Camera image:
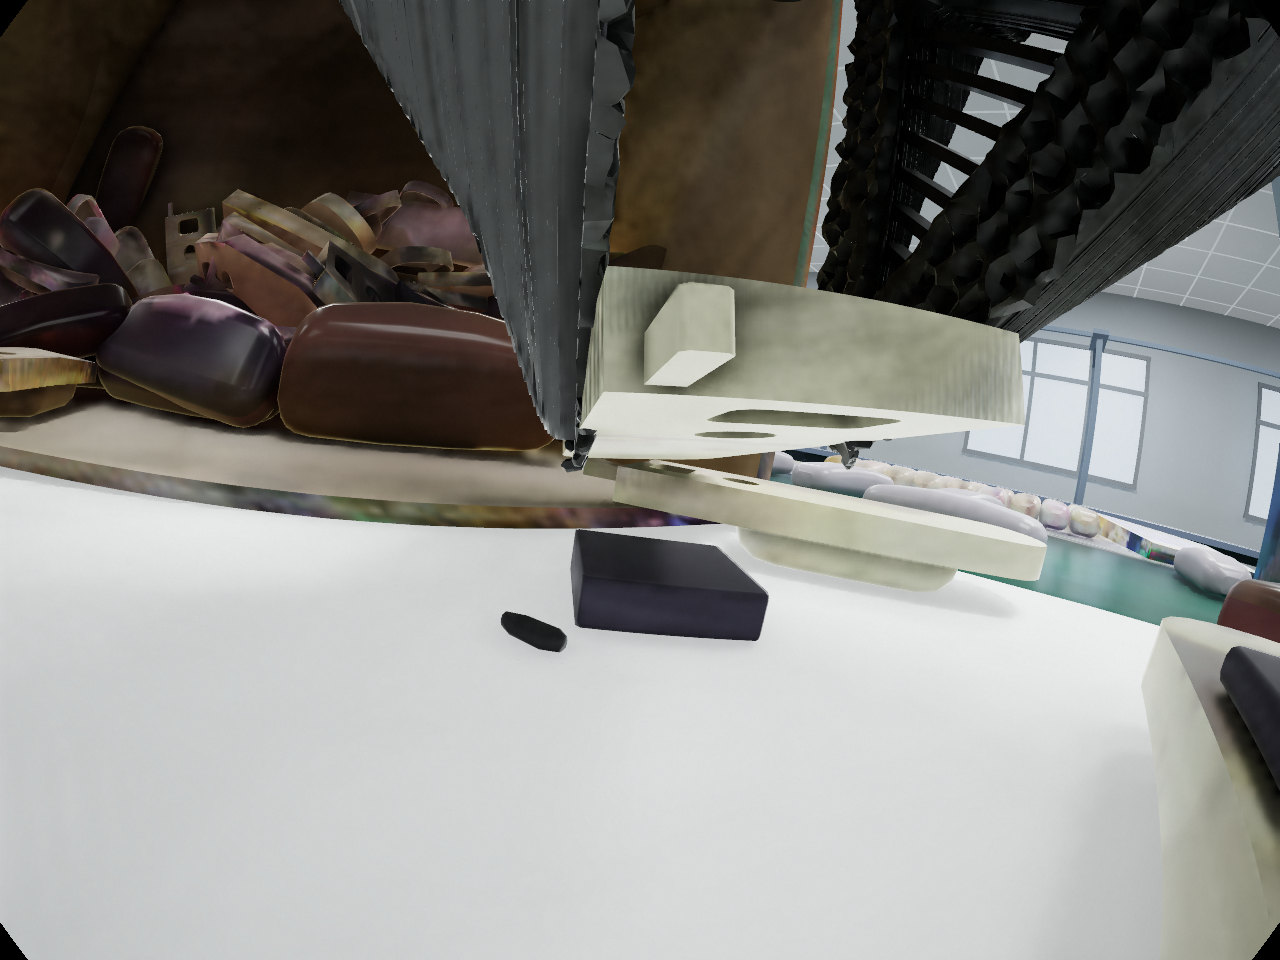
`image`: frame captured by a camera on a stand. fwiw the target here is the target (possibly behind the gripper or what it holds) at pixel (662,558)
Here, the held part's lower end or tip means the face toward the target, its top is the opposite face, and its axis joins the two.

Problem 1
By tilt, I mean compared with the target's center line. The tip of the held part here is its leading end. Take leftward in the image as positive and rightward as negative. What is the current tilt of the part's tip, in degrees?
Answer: -8.8°

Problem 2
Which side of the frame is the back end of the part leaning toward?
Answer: Left

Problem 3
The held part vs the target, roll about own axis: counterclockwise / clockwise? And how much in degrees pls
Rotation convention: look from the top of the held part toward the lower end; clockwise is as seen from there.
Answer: counterclockwise, 0.6°

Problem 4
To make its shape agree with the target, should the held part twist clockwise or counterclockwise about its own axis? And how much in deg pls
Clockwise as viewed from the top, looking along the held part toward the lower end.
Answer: clockwise, 0.6°

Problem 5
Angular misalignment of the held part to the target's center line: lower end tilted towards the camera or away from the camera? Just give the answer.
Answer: towards

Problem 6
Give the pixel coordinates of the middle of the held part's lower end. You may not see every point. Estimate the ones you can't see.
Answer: (686, 446)

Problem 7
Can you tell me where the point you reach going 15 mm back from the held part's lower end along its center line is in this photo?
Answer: (686, 344)

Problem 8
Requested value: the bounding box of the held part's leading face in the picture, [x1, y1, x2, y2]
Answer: [563, 363, 1009, 459]

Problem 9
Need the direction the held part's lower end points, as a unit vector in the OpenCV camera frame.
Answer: [-0.02, 1.00, 0.00]

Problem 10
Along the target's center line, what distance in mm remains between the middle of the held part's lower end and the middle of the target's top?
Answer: 17 mm

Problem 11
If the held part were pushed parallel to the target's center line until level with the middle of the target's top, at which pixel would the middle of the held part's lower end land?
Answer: (666, 559)

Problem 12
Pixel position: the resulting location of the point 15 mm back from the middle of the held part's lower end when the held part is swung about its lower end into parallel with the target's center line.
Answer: (702, 343)
